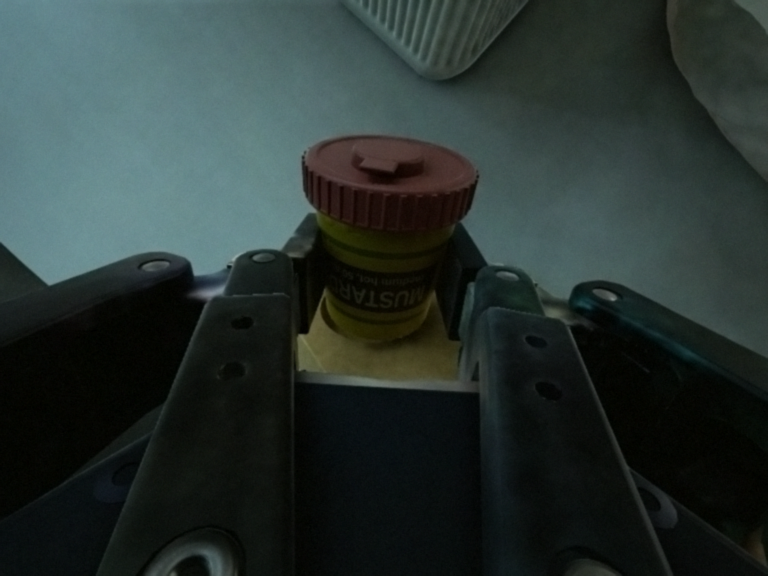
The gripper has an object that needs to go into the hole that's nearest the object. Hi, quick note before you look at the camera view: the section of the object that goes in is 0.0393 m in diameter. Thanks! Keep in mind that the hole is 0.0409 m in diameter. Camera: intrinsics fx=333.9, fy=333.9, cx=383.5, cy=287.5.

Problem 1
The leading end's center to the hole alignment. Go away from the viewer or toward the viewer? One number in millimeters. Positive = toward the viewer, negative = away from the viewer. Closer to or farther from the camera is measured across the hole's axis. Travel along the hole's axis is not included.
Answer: -6.4
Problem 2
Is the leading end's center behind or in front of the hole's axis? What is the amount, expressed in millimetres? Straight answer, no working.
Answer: in front, 6.4 mm
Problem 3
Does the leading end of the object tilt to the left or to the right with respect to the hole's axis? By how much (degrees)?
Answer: left, 1.2°
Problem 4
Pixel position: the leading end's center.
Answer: [377, 304]
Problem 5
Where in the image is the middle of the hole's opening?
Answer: [371, 306]
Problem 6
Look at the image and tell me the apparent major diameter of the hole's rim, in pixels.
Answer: 102 px
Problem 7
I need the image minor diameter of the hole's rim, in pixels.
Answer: 64 px
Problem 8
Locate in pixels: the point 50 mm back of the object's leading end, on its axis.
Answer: [390, 173]
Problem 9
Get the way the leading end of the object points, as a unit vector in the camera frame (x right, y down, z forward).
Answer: [-0.09, 0.78, 0.62]
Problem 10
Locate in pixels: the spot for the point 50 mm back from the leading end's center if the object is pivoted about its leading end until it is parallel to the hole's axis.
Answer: [386, 170]
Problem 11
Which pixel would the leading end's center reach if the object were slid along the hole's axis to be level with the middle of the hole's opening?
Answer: [376, 317]
